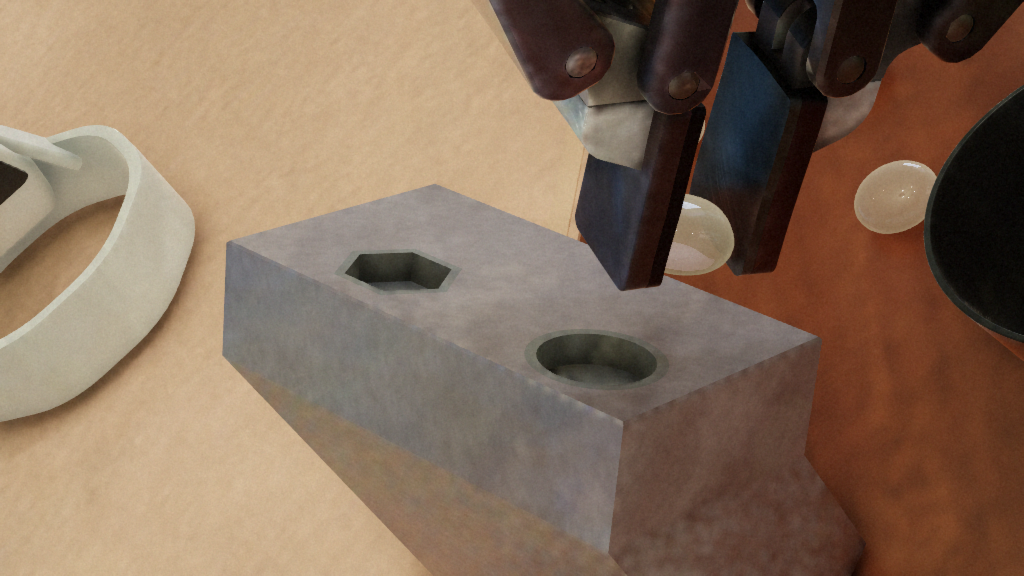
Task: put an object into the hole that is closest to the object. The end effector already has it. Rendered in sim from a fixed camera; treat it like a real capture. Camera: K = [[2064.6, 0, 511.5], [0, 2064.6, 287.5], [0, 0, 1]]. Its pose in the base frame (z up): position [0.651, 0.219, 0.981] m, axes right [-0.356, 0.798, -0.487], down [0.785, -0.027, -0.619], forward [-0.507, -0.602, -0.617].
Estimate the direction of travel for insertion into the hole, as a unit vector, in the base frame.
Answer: [0.56, -0.32, -0.76]
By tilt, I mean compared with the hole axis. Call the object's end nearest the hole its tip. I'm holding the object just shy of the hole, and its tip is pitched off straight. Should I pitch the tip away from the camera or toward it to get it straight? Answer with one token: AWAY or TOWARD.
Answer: TOWARD
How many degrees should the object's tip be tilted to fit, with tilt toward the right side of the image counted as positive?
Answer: 2°
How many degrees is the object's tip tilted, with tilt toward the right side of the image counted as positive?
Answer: -2°
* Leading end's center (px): [675, 255]
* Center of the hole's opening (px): [596, 358]
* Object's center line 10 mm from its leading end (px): [683, 204]
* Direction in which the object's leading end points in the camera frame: [-0.11, 0.86, 0.50]
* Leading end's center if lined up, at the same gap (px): [609, 249]
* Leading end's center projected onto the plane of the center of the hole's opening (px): [661, 364]
